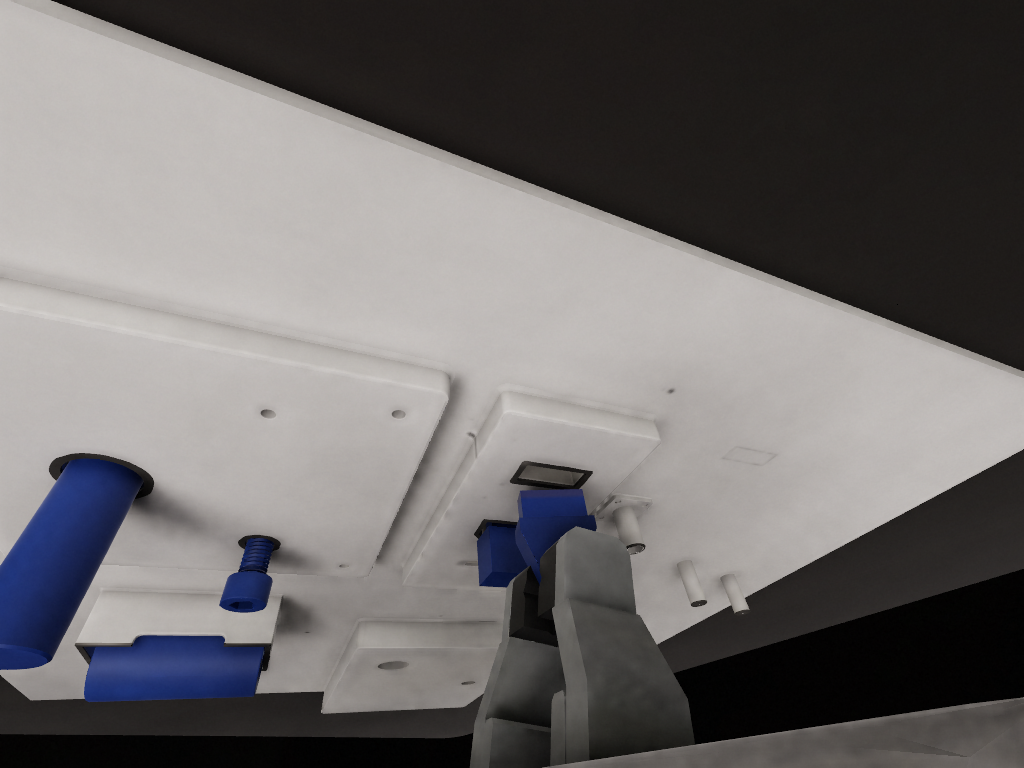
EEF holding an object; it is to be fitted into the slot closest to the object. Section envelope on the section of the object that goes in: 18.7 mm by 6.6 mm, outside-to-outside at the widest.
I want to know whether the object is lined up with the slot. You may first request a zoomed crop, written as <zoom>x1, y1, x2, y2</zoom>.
<zoom>490, 440, 620, 570</zoom>
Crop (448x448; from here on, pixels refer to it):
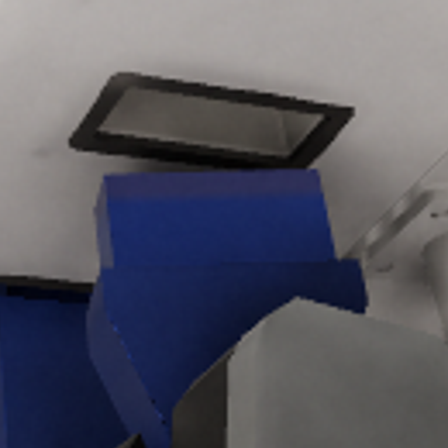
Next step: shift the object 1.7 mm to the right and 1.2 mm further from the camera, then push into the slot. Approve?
Not yet. Swing the object's tail end 3° nearer to the camera, pivoting on its leading end. Twist it 16° clockwise, as seen from its tail end. Then make that move, and guide it straight in.
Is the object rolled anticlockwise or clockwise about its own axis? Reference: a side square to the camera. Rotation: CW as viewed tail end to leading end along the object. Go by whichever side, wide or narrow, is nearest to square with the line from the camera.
clockwise
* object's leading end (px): (205, 189)
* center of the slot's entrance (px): (213, 128)
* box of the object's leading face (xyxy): [93, 169, 318, 210]
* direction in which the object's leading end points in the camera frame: [-0.09, -0.76, 0.64]
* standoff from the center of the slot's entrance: 6.7 mm
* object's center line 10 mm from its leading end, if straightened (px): (225, 297)
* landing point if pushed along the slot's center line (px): (193, 124)
